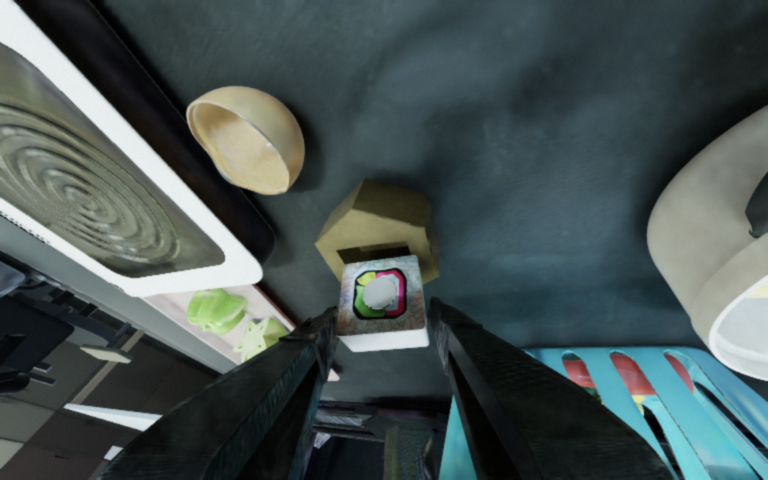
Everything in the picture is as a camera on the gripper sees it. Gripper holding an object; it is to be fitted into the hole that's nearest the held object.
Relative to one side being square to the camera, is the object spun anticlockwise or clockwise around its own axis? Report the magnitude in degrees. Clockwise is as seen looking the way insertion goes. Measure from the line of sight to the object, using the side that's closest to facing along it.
anticlockwise, 12°

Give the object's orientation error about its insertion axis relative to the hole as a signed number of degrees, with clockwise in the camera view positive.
7°

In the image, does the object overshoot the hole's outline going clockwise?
Yes.

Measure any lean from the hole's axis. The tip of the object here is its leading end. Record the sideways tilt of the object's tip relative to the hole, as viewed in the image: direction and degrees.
Left, 11°

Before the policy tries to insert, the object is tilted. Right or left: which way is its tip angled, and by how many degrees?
Left, 11 degrees

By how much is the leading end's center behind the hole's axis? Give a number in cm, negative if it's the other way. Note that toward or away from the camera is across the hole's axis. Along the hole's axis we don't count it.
+0.16

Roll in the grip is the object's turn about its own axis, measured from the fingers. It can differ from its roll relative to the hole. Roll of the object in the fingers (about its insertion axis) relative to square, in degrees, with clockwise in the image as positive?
-8°

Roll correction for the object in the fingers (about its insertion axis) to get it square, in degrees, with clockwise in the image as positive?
8°

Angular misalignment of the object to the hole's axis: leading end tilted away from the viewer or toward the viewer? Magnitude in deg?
toward, 5°

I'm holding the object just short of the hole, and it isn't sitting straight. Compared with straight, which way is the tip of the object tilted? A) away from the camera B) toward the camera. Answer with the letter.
B

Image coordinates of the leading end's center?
(384, 271)

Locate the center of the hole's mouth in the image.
(376, 261)

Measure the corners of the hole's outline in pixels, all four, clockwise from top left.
(335, 249), (405, 240), (417, 272), (353, 278)

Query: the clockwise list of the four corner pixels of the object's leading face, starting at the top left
(343, 264), (416, 254), (421, 277), (356, 285)

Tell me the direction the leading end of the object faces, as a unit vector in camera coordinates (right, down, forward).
[-0.01, -0.76, 0.65]

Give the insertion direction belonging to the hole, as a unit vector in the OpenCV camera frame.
[0.16, -0.67, 0.72]

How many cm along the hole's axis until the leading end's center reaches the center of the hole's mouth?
0.41 cm

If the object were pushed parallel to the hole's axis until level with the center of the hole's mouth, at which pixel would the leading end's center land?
(385, 265)

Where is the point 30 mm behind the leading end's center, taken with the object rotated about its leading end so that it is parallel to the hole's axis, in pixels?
(372, 323)
